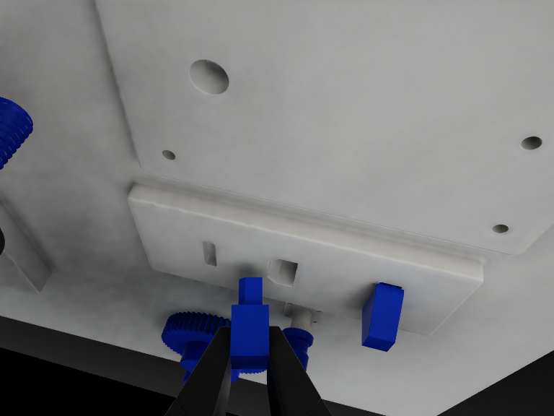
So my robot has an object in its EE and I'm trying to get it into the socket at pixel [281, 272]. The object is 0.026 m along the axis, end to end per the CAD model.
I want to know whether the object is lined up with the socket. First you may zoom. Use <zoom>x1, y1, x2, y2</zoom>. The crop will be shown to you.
<zoom>110, 180, 330, 400</zoom>
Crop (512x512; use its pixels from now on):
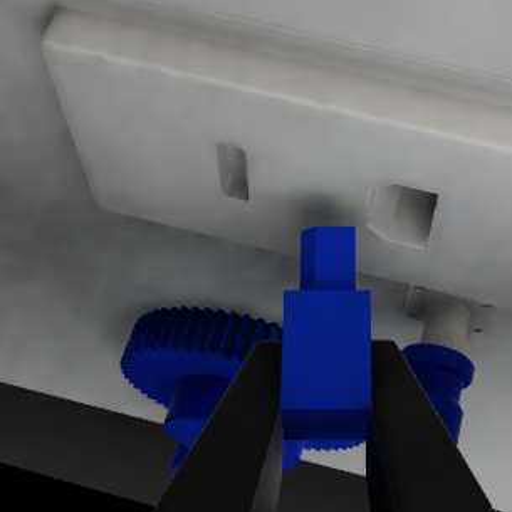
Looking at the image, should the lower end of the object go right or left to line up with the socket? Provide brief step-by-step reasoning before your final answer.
Leading end at [327, 246], socket at [399, 216]
Gap along the axis ≈ 7.7 mm
Pushed straight in, it lands at [340, 202]
Its miss has a component of 60.8 px left
Scale that way ≈ 6.4 px/mm
Offset = 60.8 / 6.4 = 9.5 mm
=> right
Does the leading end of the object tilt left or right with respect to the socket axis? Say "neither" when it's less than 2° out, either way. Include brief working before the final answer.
Leading end at [327, 246]
20 mm back along its center line: [325, 379]
If it were straight, that would be at [291, 371]
The difference has a component of 35.1 px right
At about 7.05 px/mm, that's 35.1 / 7.05 = 5.0 mm
Its back end leans asin(5.0 / 20) = 14° that way, so its leading end points left
=> left
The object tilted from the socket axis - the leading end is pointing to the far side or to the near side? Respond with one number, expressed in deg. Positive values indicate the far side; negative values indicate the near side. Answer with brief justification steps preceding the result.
If it were straight, the object would be seen about 65° from end-on
It's seen about 70° from end-on
Its back end leans 70 - 65 = 5° to the far side, so its leading end points to the near side
=> -5
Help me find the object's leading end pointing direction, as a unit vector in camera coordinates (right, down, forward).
[-0.02, -0.86, 0.51]
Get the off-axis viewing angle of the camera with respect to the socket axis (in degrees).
62
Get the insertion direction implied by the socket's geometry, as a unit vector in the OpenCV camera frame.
[0.22, -0.78, 0.58]
